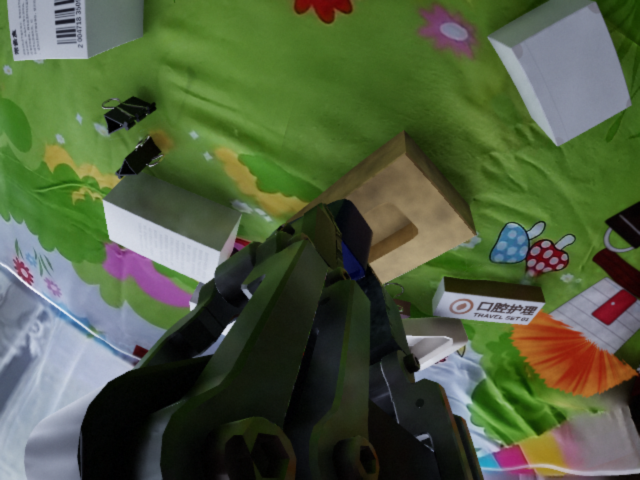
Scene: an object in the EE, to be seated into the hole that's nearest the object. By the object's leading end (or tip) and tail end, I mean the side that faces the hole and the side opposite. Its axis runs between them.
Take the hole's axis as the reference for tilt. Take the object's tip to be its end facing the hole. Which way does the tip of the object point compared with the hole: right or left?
Right
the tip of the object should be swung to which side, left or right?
left
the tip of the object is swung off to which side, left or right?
right
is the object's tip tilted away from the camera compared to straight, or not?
yes
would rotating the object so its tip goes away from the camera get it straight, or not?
no
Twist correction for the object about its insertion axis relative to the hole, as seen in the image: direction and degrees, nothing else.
counterclockwise 10°
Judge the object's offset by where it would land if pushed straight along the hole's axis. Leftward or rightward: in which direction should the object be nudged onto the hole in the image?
Rightward
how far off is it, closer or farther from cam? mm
closer, 12.9 mm
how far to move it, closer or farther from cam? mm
farther, 12.9 mm
